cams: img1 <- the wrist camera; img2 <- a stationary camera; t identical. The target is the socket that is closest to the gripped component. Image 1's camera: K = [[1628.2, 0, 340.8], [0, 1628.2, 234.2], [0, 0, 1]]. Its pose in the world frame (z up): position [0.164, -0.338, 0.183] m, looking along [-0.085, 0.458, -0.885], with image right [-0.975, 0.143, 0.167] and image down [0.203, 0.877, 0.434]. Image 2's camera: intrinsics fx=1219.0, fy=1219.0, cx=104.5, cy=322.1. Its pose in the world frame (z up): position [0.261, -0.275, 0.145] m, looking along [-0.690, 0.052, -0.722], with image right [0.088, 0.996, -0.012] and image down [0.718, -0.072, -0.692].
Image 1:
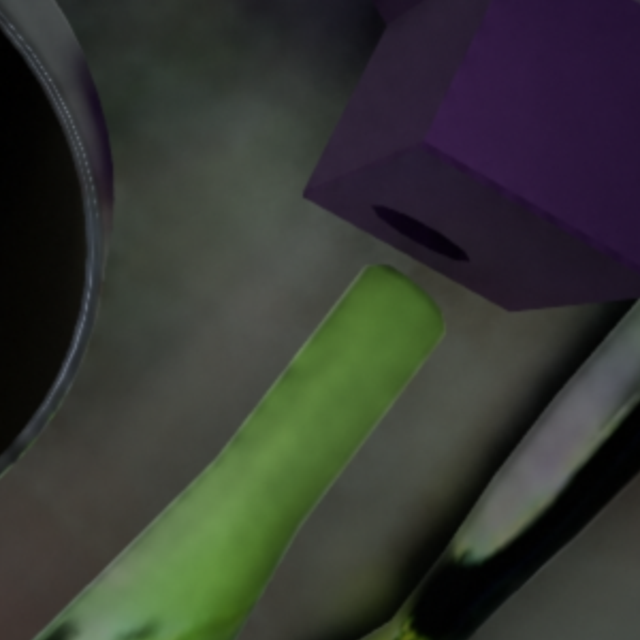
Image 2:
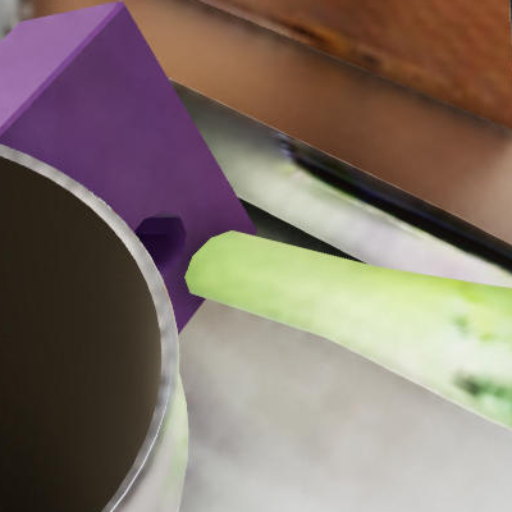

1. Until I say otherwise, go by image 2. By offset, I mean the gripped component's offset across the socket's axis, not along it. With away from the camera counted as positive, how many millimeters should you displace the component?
-6.6 mm

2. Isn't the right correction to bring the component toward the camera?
Yes

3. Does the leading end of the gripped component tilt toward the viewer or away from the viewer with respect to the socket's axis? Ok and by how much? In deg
Away, 7 degrees

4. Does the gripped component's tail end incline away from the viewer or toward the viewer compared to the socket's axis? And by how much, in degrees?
Toward, 7 degrees

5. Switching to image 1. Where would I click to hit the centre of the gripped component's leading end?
[416, 285]

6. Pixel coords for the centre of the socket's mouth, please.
[421, 233]

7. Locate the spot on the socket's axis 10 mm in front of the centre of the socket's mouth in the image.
[380, 318]

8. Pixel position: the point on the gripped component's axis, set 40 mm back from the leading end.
[185, 587]

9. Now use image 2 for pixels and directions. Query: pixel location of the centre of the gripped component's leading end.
[209, 261]

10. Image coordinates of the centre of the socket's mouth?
[155, 247]

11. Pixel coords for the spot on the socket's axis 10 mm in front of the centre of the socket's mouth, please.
[209, 248]

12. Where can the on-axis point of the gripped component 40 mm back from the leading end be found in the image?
[438, 327]

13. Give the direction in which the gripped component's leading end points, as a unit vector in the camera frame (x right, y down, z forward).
[-0.55, -0.22, 0.80]

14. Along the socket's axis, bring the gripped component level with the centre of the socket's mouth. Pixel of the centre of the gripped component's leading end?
[189, 260]

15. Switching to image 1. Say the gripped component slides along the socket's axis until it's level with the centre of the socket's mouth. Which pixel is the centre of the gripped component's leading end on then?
[431, 254]
